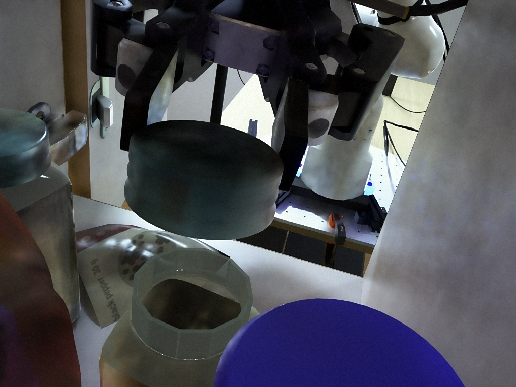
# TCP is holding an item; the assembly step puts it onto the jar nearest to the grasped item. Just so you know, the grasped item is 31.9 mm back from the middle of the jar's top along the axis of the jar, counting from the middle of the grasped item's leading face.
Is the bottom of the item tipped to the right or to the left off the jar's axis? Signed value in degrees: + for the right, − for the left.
-2
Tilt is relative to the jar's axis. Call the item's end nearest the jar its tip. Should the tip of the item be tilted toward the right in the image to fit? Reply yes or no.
yes
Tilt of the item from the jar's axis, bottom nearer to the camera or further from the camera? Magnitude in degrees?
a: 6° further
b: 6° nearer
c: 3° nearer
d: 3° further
b
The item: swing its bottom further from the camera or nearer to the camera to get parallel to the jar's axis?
further
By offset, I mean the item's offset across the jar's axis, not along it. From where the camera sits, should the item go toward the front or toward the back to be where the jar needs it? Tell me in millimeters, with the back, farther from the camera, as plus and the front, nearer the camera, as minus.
-4.0 mm
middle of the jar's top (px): (193, 286)
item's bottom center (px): (201, 198)
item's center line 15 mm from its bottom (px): (209, 151)
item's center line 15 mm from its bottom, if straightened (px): (207, 154)
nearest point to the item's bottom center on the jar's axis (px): (204, 206)
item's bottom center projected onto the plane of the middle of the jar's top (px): (191, 277)
